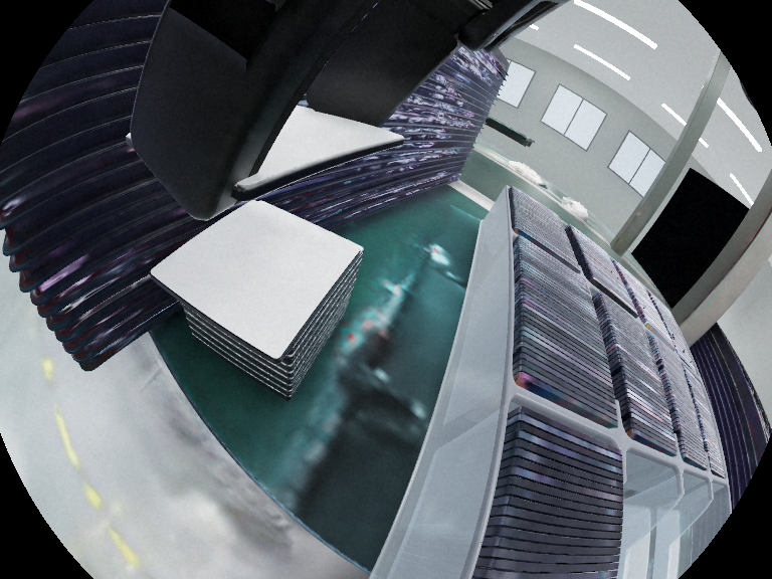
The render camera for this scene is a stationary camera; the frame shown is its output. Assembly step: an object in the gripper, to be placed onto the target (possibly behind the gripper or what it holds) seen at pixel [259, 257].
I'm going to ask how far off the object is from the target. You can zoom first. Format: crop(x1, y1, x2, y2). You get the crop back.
crop(60, 60, 480, 480)
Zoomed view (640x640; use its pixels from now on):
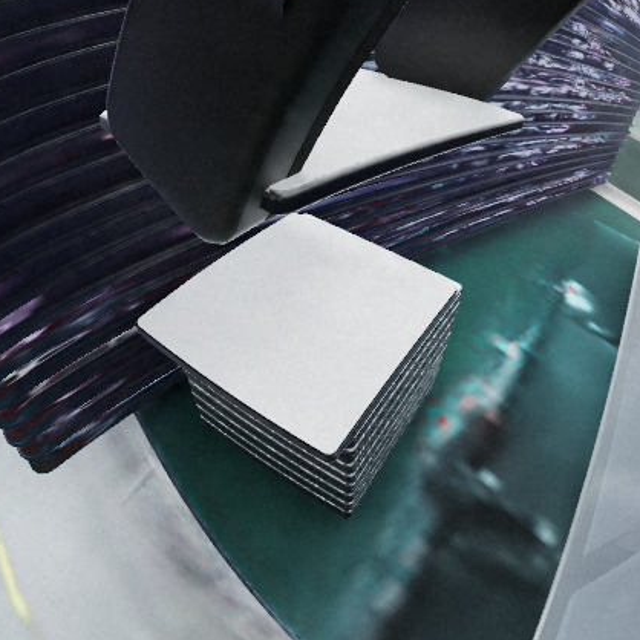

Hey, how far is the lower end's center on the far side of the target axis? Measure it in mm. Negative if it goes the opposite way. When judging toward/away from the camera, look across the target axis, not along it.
0.4

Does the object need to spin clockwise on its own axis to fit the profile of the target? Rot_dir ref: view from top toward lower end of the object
no

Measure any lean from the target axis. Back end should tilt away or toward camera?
toward

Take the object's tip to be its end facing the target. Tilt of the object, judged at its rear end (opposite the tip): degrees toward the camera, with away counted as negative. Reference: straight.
-2°

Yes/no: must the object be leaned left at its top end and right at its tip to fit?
no

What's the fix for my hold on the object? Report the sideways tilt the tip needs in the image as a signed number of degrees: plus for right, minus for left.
-3°

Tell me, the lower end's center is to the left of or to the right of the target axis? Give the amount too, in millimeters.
1.0 mm left

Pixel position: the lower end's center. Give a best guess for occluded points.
[312, 110]

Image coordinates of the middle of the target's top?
[302, 300]

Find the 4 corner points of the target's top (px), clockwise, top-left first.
[130, 322], [293, 210], [461, 287], [332, 461]

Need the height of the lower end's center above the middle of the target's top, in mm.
35.2

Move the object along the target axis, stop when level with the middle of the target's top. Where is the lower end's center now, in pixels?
[297, 298]
